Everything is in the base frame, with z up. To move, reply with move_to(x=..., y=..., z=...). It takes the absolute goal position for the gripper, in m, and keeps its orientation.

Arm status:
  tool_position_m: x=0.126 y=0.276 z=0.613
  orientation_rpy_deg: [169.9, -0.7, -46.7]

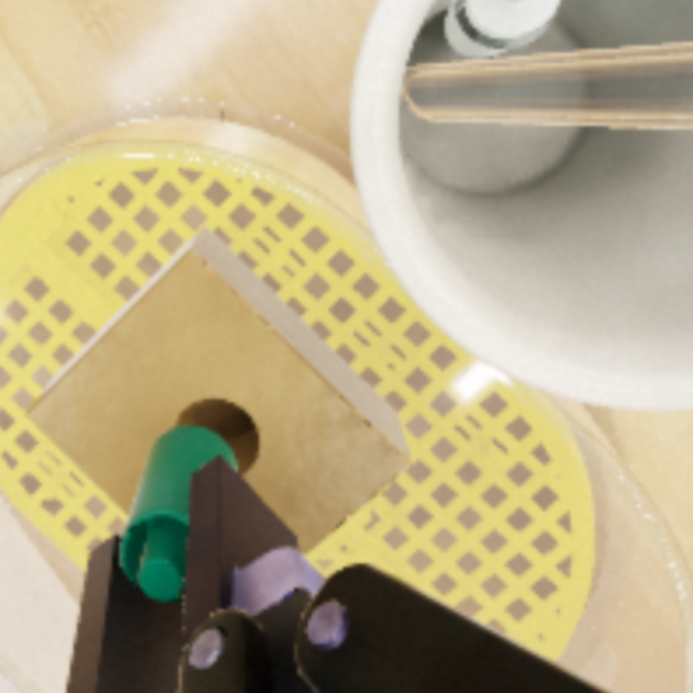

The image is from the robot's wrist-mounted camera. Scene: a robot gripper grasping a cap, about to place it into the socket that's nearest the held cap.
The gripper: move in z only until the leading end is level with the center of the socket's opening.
move_to(x=0.126, y=0.276, z=0.597)
